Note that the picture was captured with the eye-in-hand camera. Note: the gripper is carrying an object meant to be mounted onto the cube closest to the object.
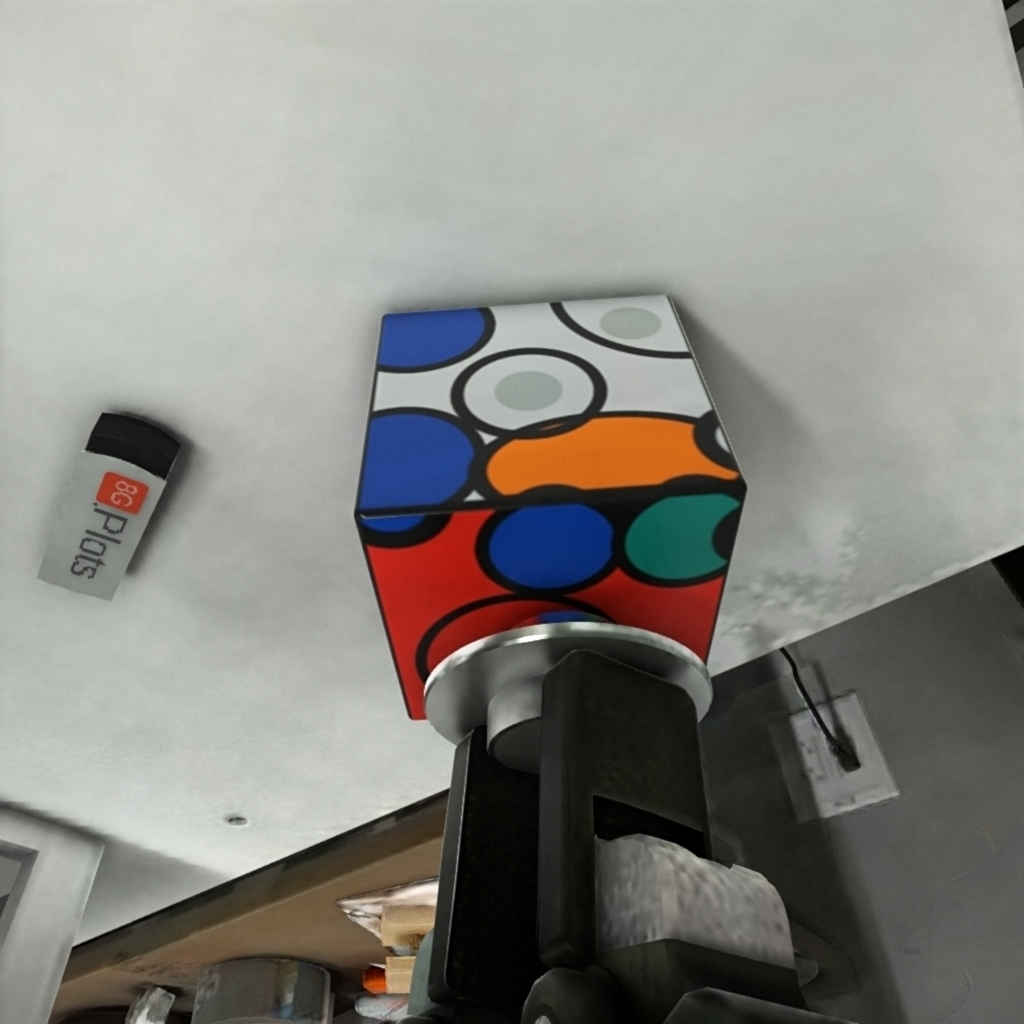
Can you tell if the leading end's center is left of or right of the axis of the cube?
Right
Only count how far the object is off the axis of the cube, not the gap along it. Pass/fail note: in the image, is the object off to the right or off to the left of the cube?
Off to the right
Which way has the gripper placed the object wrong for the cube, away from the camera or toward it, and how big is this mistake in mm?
Away from the camera, 0.9 mm.
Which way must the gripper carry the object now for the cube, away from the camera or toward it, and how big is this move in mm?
Toward the camera, 0.9 mm.
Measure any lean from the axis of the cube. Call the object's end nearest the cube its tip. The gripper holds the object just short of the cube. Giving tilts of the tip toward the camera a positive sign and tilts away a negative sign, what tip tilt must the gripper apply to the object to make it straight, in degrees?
-5°
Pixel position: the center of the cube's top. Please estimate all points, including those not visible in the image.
(553, 623)
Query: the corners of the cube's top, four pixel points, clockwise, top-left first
(350, 514), (751, 486), (700, 703), (408, 724)
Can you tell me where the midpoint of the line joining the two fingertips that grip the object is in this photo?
(566, 714)
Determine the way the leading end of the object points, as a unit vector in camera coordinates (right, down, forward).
[-0.01, -0.76, 0.65]
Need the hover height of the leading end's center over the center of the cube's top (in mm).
3.5 mm
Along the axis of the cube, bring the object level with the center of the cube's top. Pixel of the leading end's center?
(560, 626)
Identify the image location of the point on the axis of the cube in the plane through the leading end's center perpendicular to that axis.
(555, 640)
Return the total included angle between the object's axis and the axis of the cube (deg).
6°
